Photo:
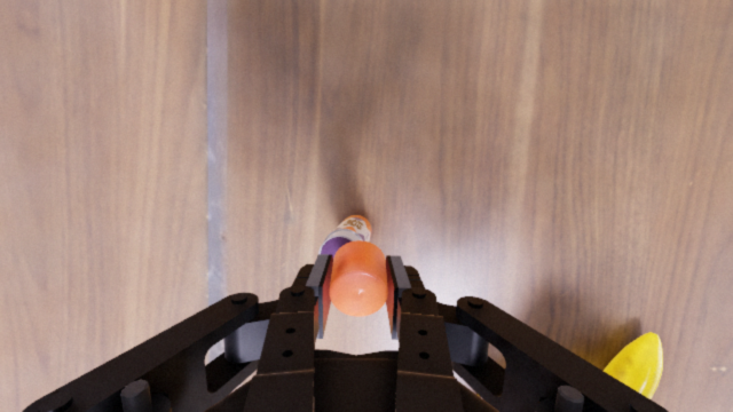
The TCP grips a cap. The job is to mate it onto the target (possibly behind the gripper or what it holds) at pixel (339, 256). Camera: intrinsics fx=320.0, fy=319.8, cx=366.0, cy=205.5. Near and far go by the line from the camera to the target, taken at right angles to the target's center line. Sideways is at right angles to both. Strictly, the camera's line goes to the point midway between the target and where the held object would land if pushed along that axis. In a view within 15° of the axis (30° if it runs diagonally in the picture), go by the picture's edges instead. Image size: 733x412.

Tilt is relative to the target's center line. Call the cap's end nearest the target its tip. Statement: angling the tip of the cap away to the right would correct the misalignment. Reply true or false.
true
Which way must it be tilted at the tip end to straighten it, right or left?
right
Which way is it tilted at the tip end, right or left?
left
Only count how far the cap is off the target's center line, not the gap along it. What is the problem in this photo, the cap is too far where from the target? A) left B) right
B
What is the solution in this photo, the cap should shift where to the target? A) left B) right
A
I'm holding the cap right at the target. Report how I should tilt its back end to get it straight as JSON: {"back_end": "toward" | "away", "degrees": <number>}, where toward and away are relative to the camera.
{"back_end": "toward", "degrees": 16}
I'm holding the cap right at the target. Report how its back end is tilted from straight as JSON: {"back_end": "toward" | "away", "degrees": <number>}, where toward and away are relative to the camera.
{"back_end": "away", "degrees": 16}
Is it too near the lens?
Yes
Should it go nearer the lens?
No
